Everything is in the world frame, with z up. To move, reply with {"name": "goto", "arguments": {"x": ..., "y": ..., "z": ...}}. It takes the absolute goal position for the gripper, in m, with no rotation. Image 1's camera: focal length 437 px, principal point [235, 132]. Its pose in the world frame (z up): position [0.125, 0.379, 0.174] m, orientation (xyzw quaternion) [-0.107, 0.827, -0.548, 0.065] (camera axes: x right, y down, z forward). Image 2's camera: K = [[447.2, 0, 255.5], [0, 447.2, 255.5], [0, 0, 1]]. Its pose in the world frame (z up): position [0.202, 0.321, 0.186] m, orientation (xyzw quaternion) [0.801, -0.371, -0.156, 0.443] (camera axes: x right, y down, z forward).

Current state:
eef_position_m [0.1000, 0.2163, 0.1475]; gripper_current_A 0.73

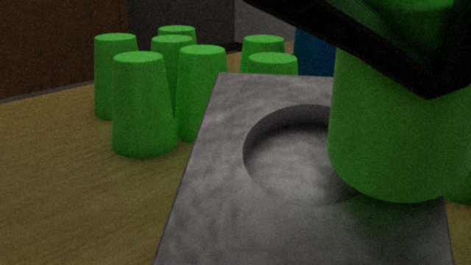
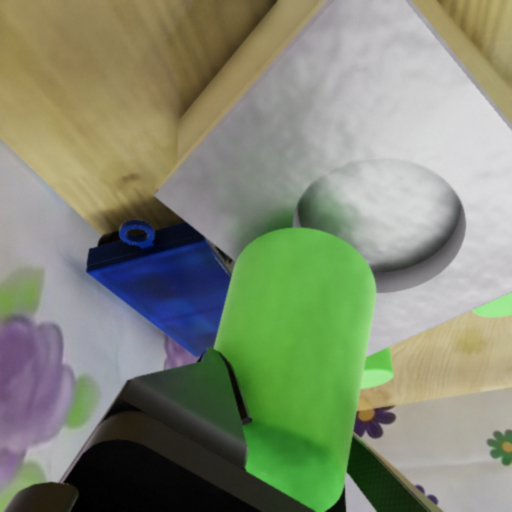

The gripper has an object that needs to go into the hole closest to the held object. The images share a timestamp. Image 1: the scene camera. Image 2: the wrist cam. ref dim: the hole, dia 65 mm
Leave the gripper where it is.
{"name": "goto", "arguments": {"x": 0.1000, "y": 0.2163, "z": 0.1475}}
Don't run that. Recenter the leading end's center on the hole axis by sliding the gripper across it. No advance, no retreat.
{"name": "goto", "arguments": {"x": 0.1381, "y": 0.2172, "z": 0.1471}}
